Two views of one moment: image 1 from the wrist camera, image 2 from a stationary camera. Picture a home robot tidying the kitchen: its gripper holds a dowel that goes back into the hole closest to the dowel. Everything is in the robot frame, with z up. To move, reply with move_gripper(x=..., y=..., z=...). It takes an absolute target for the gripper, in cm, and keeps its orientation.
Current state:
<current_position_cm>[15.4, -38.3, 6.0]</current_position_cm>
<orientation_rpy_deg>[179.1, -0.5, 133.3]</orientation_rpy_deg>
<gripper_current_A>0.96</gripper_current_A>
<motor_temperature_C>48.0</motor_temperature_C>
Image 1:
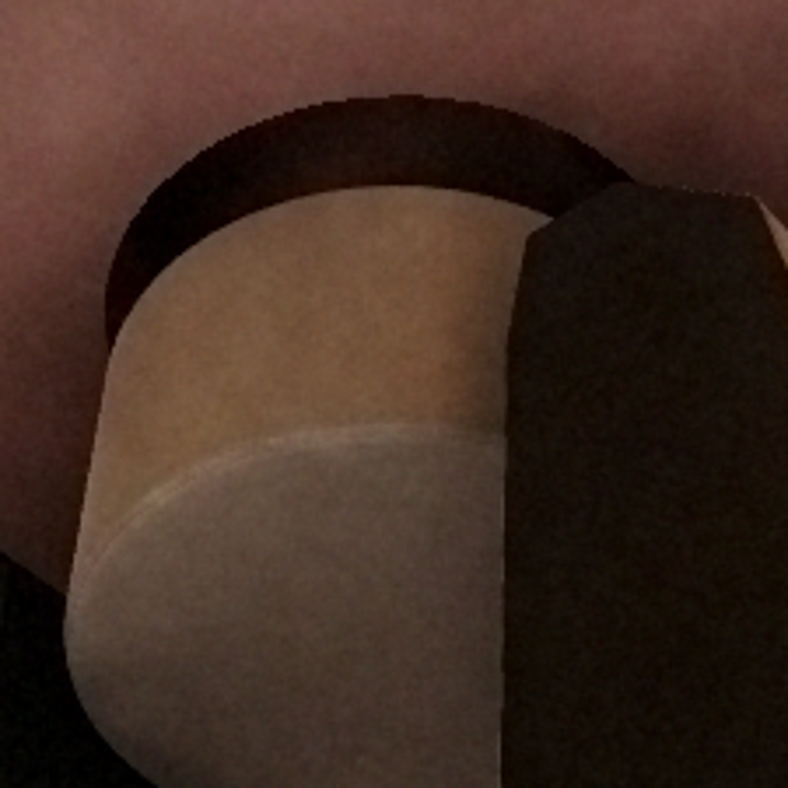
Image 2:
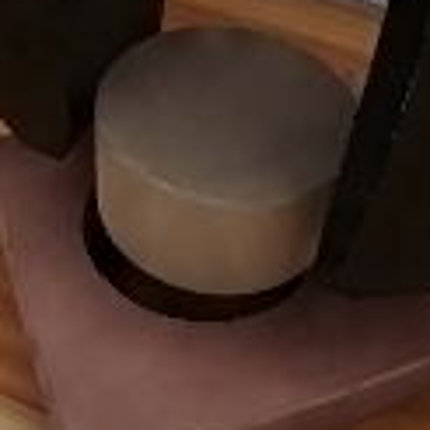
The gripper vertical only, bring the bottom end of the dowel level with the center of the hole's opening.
move_gripper(x=15.4, y=-38.3, z=5.7)
